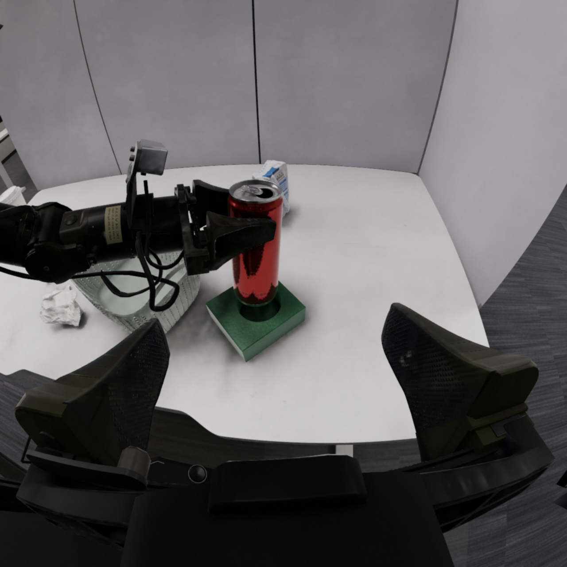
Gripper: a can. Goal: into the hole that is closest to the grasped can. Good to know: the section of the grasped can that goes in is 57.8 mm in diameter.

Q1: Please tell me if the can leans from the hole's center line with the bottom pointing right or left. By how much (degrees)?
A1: left, 6°
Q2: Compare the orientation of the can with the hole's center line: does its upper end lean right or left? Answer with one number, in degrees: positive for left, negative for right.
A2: -6
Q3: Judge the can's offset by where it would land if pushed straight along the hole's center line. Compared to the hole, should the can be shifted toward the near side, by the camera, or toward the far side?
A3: Toward the near side, 13 mm.
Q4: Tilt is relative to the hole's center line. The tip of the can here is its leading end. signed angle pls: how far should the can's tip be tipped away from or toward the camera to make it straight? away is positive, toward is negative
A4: +8°
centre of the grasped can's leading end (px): (255, 292)
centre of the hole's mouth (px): (259, 302)
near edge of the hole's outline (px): (262, 321)
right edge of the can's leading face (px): (275, 290)
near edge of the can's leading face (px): (258, 307)
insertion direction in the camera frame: [0.02, 0.61, 0.79]
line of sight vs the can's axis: 45°
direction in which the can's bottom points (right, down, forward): [-0.06, 0.73, 0.68]
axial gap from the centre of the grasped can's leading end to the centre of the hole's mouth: 6 mm
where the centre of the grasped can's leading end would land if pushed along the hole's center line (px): (256, 295)
